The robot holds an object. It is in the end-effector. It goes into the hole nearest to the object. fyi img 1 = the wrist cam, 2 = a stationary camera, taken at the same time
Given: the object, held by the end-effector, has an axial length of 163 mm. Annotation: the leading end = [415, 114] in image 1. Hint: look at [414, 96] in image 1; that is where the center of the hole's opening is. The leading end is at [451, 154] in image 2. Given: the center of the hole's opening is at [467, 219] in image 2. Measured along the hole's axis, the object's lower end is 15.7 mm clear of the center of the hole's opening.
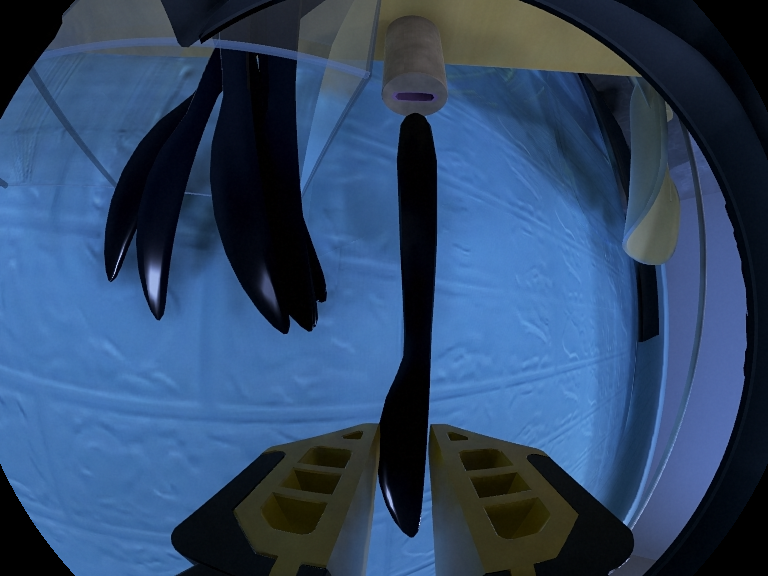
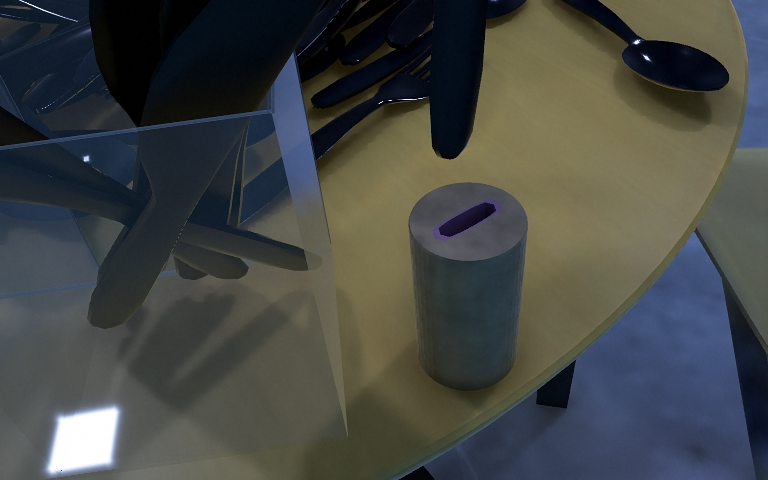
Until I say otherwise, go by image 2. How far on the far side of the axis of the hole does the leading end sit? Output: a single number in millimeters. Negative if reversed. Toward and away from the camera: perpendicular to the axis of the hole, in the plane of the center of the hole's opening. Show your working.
Image 2: leading end at [451, 154], hole at [467, 219]
Image 1: leading end at [415, 114], hole at [414, 96]
Let g be the gap along the axis, d the offset away from image 2's camera, and s the offset to the right in image 2
s ≈ -3.6 mm
In image 2 it looks 14.4 mm out along the axis: 0.74 g + 0.67 d + 0.01 s = 14.4
In image 1 it looks 7.2 mm out along the axis: 0.7 g - 0.52 d + 0.48 s = 7.2
Solving: g = 15.8 mm, d = 4.1 mm
Final answer: 4.1
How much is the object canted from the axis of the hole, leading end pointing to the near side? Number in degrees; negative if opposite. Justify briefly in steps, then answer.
Leading end at [451, 154]
30 mm back along its center line: [456, 35]
If it were straight, that would be at [450, 30]
The difference has a component of 4.6 px to the near side
At about 2.49 px/mm, that's 4.6 / 2.49 = 1.8 mm
Its back end leans asin(1.8 / 30) = 3° that way, so its leading end points to the far side
Final answer: -3
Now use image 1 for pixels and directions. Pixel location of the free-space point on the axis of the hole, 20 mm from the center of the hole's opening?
[415, 132]
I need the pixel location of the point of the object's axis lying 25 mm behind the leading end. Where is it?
[415, 172]
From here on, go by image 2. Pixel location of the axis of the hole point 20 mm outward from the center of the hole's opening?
[468, 150]
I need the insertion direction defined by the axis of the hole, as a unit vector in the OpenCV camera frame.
[0.08, 0.72, 0.69]
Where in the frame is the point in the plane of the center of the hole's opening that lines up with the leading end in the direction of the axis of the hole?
[452, 207]
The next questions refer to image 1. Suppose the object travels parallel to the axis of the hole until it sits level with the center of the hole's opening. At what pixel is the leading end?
[414, 87]
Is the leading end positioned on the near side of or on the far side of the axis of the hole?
near side
